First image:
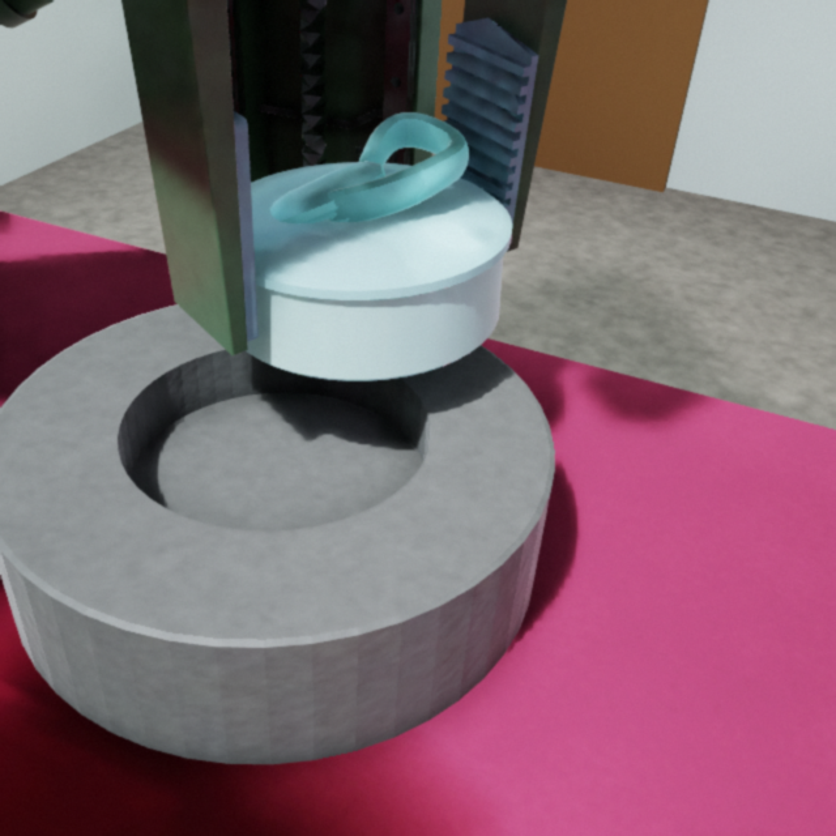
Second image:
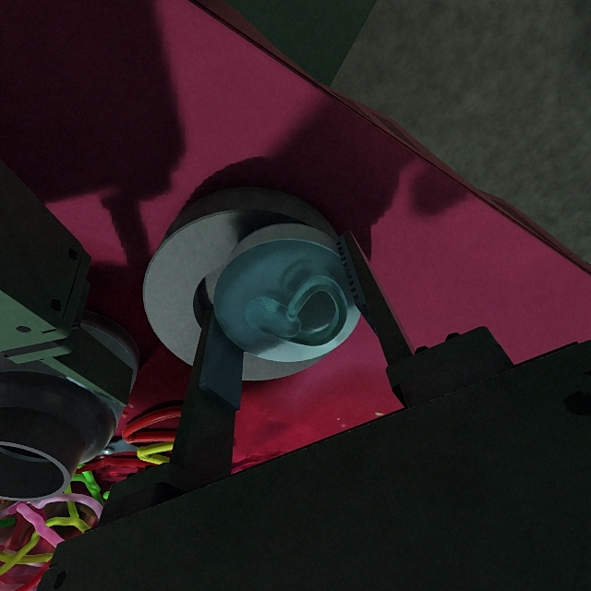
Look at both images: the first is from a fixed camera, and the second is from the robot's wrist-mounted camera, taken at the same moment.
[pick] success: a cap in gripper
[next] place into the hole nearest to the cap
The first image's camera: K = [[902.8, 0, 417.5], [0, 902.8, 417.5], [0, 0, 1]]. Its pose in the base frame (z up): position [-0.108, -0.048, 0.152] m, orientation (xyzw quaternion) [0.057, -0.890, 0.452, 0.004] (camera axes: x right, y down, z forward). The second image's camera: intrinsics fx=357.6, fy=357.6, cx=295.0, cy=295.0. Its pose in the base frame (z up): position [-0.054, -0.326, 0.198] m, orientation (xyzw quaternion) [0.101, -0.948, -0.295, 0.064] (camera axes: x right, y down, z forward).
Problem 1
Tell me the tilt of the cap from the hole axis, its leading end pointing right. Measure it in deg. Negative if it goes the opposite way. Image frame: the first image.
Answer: 3
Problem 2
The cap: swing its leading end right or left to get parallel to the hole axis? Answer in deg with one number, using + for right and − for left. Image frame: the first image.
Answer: -3
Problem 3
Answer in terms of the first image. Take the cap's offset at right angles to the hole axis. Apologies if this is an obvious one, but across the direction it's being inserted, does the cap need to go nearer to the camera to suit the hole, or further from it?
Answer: nearer
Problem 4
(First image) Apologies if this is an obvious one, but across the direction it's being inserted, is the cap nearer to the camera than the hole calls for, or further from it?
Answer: further
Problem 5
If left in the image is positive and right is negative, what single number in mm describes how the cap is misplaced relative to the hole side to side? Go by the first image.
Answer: -19.0 mm
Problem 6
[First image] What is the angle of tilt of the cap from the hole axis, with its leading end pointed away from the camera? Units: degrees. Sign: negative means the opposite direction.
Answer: -1
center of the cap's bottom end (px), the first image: x=362, y=308
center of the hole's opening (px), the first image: x=277, y=424
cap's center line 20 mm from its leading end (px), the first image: x=360, y=228
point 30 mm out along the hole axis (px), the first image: x=272, y=302
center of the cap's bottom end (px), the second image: x=288, y=282
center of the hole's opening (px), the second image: x=252, y=309
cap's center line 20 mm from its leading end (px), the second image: x=288, y=305
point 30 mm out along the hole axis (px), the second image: x=250, y=345
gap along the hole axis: 1.32 cm
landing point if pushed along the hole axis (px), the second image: x=287, y=268
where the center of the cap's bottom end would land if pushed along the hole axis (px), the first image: x=361, y=356
